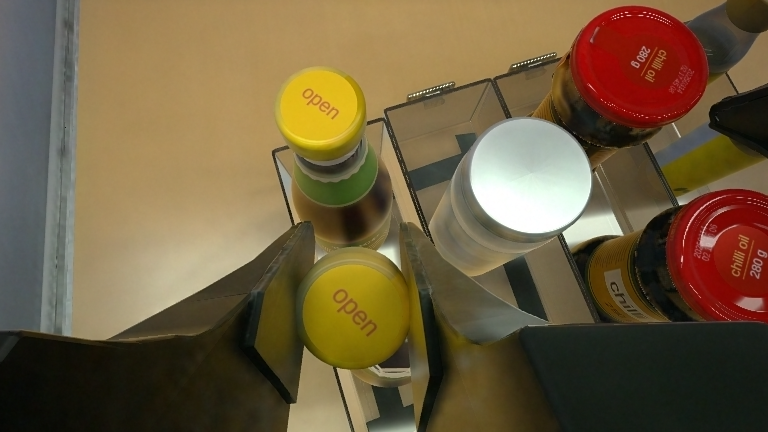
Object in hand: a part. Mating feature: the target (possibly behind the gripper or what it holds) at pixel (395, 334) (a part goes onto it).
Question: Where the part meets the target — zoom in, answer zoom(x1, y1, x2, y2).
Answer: zoom(250, 162, 520, 432)
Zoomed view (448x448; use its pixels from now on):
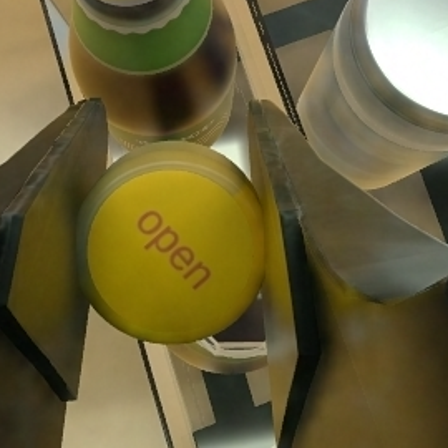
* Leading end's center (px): (174, 230)
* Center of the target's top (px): (241, 285)
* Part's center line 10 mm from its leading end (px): (171, 246)
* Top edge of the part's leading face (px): (174, 139)
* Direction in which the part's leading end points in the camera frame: [-0.02, -0.08, 1.00]
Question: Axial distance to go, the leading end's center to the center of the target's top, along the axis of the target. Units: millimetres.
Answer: Can't tell exactly from nearly end-on: roughly 0 to 13 mm. A look from the side would settle it.
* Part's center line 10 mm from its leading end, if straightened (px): (170, 227)
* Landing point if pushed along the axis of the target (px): (176, 232)
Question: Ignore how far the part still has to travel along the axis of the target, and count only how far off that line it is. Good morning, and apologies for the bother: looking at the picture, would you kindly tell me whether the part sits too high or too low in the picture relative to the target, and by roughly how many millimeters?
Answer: Too high, by 9.8 mm
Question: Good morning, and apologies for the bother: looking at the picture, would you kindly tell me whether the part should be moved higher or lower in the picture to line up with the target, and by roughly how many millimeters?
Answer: Lower, by 9.8 mm
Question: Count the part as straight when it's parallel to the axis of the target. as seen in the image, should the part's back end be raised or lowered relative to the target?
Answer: it should be raised.
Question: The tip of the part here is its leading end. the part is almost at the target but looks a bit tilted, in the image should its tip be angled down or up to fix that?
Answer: its tip should be angled down.
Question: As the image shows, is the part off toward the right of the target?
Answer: No
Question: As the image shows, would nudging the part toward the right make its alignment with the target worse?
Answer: No
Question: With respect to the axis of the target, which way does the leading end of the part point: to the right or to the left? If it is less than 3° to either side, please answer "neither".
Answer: neither
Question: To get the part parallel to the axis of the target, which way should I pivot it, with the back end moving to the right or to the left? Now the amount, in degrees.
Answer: Left, 1°
